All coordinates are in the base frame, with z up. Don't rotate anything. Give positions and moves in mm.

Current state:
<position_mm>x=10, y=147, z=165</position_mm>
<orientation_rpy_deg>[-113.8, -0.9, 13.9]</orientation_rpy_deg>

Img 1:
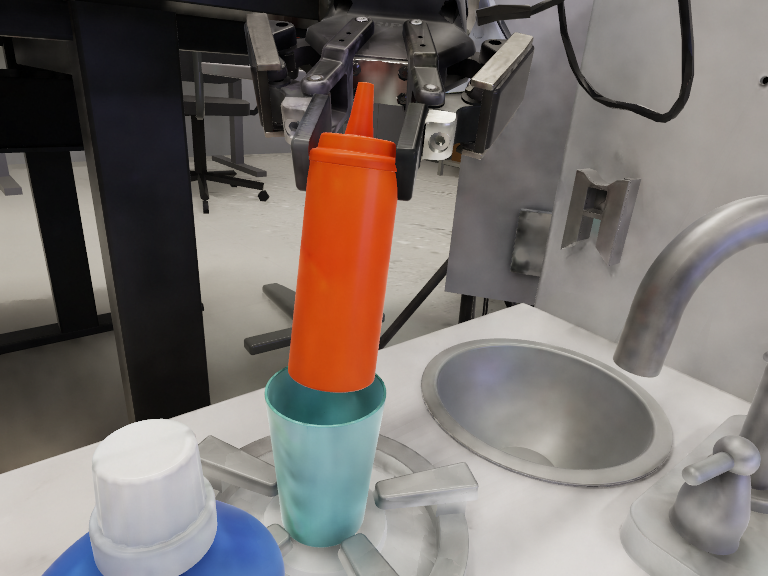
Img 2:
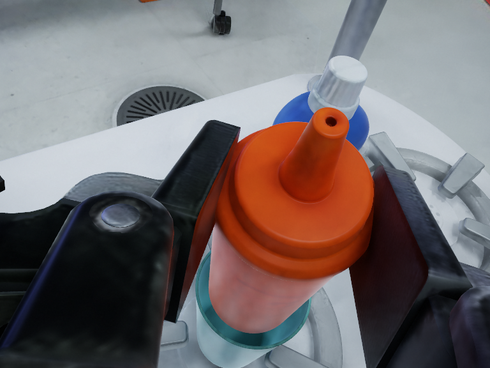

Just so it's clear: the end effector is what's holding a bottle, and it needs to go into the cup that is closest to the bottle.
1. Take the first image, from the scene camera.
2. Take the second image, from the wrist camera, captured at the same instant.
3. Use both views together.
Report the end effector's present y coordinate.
147
